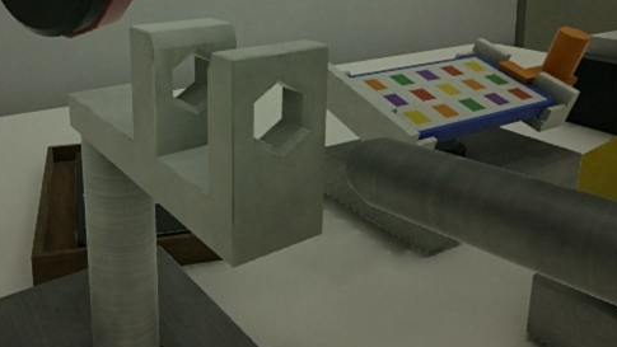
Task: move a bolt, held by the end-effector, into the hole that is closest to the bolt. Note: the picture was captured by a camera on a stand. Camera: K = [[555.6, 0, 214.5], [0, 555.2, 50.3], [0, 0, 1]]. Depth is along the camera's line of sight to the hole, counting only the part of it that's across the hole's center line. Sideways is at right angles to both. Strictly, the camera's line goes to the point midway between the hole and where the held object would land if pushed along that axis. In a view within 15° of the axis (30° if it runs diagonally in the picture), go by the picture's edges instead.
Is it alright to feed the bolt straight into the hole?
No. Tilt the bolt's rear end 4° down in the image and 3° toward the camera, pivoting on its leading end. Shift the bolt 2 mm up in the image and 3 mm away from the camera. Then guide it straight in.
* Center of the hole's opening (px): x=282, y=117
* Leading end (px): x=359, y=163
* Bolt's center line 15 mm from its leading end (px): x=485, y=206
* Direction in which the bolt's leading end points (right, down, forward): [-0.60, -0.12, 0.79]
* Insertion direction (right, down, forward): [-0.53, -0.17, 0.83]
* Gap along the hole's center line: 18 mm
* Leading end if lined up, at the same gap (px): x=379, y=158
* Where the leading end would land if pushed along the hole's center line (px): x=264, y=121
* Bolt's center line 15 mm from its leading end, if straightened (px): x=477, y=216
